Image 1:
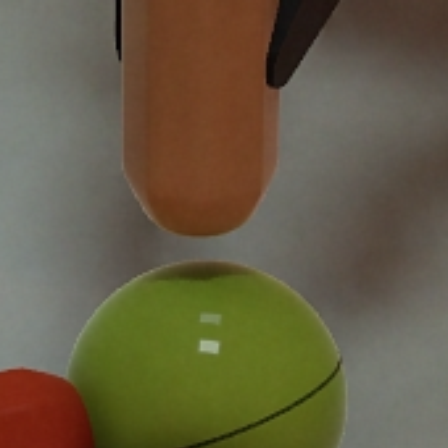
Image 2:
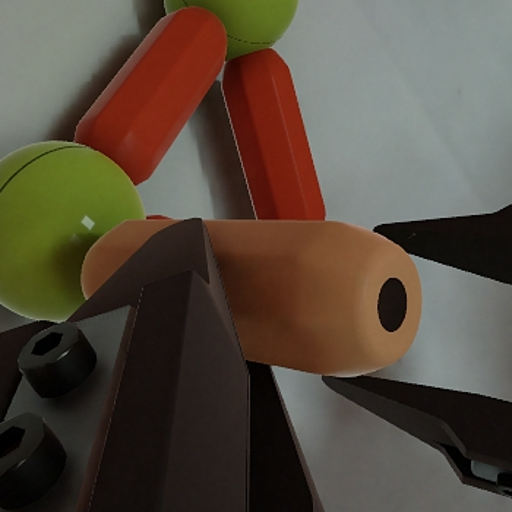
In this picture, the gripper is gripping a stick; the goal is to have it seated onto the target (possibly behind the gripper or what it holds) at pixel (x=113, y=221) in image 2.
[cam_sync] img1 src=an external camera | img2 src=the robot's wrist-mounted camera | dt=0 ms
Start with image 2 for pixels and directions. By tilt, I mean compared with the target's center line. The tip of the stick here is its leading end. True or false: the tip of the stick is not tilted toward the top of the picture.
False
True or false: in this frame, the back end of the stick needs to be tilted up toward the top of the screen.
True
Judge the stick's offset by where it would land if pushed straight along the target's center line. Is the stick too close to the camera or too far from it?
Too close
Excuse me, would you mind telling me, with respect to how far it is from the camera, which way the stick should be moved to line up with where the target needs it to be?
Farther from the camera
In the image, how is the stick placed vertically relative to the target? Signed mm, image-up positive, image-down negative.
-8.9 mm
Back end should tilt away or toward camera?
away
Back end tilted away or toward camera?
toward
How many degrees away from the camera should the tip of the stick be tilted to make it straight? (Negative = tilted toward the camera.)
-2°
